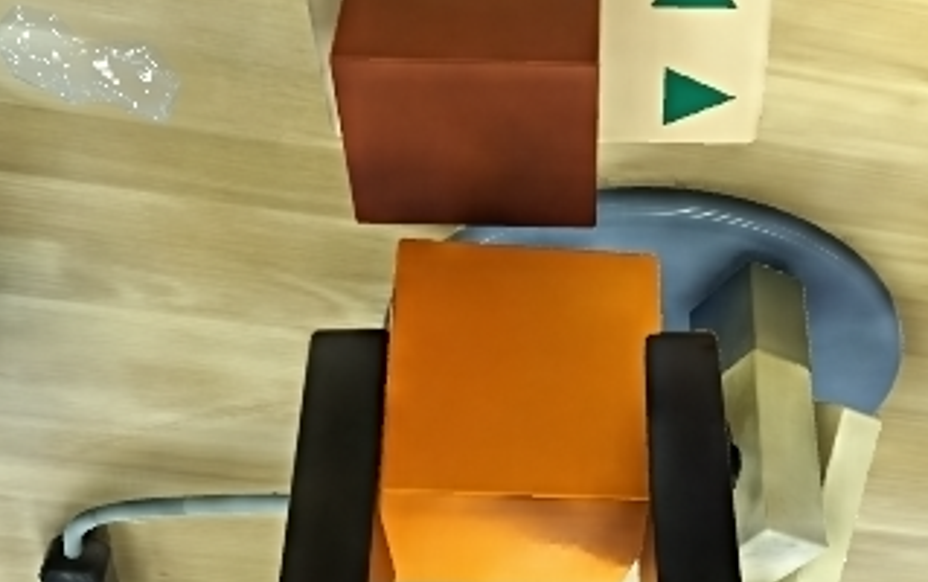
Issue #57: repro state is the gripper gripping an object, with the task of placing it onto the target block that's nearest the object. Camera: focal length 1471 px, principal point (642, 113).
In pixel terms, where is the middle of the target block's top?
(470, 150)
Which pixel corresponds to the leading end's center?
(515, 305)
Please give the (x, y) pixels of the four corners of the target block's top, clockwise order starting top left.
(325, 58), (600, 65), (597, 231), (354, 226)
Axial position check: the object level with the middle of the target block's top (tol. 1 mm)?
No
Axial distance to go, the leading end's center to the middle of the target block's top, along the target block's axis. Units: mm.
8.3 mm
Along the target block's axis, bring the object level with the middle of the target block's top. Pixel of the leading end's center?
(520, 242)
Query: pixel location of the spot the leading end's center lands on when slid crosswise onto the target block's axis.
(463, 214)
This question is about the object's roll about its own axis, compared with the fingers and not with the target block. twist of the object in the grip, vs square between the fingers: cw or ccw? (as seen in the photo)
cw
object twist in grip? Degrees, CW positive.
+7°
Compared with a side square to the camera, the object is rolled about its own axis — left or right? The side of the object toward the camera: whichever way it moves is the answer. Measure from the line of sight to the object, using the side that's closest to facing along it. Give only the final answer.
Right
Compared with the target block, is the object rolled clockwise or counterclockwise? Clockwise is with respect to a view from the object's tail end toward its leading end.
Clockwise
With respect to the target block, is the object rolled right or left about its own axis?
Right
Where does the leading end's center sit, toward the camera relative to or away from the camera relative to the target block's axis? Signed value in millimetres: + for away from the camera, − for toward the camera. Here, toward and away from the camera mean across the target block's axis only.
14.1
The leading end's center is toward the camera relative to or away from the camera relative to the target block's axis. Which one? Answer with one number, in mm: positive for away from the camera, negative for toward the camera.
14.1
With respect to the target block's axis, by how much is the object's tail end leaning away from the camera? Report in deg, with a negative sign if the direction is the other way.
8
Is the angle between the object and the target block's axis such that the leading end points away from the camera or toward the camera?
Toward
